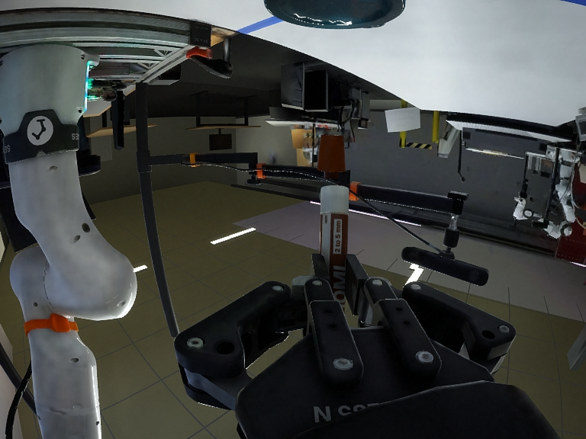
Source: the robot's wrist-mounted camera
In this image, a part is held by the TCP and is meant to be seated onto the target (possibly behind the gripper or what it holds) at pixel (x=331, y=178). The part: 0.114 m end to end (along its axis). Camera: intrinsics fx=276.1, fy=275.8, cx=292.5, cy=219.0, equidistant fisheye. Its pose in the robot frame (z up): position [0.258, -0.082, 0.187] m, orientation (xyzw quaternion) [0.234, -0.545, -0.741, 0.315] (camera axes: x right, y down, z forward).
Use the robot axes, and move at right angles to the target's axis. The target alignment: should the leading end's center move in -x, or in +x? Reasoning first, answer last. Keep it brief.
Move right ≈ -2.7 mm, along [-0.58, -0.82, 0.00]
Move away from the camera ≈ 5.9 mm, along [-0.82, 0.58, 0.00]
x: -2.7 × -0.58 + 5.9 × -0.82 = -3.3 mm
Answer: -x
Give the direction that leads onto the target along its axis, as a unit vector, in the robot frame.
[0.00, 0.00, -1.00]
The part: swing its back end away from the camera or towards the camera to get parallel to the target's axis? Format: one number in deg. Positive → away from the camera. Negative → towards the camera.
25
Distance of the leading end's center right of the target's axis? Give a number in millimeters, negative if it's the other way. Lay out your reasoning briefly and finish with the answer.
Leading end at (334, 188), target at (331, 178)
Gap along the axis ≈ 5.9 mm
Pushed straight on, it lands at (335, 179)
Its miss has a component of 4.1 px right
Scale that way ≈ 1.55 px/mm
Offset = 4.1 / 1.55 = 2.6 mm
Answer: 2.6
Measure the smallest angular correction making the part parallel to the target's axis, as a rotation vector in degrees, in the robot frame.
[-15, -19, 0]
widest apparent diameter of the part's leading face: 28 px
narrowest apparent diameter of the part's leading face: 7 px
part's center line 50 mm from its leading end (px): (332, 268)
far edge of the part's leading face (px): (334, 191)
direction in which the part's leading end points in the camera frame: [0.04, -0.99, 0.13]
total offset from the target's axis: 6.4 mm
